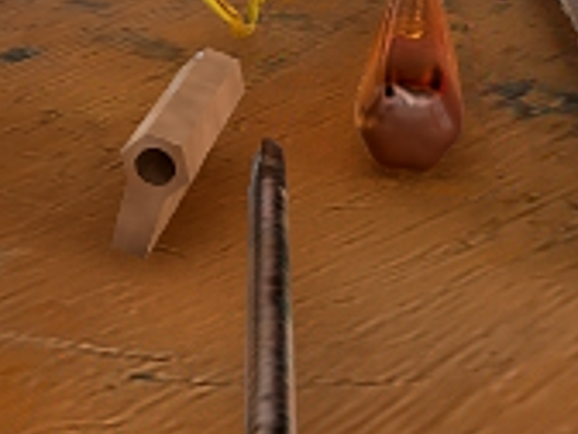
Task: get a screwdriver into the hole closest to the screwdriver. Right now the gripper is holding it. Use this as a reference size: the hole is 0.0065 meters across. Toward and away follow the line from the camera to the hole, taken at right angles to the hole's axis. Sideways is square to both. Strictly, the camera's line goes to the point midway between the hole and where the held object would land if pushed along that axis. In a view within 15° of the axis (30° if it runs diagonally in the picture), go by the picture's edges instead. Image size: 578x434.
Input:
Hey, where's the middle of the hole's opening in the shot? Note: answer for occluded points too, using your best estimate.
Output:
(155, 166)
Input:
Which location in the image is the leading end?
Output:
(268, 140)
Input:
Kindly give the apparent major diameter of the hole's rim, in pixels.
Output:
42 px
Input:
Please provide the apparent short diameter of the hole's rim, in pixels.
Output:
36 px
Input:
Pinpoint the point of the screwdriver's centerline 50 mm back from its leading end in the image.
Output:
(270, 315)
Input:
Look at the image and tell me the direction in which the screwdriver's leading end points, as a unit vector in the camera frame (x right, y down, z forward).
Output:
[0.02, -0.38, 0.92]
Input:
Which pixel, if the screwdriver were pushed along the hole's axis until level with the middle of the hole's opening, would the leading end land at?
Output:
(269, 137)
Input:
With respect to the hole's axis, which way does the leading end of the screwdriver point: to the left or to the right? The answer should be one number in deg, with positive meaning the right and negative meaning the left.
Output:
-10.6
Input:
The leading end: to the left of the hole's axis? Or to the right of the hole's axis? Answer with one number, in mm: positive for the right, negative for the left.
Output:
13
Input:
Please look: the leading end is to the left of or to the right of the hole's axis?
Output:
Right
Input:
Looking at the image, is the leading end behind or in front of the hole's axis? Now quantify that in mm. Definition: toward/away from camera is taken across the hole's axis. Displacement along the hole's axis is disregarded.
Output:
In front, 14 mm
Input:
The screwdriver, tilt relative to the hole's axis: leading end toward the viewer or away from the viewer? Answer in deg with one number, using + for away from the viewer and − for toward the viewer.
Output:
7.1
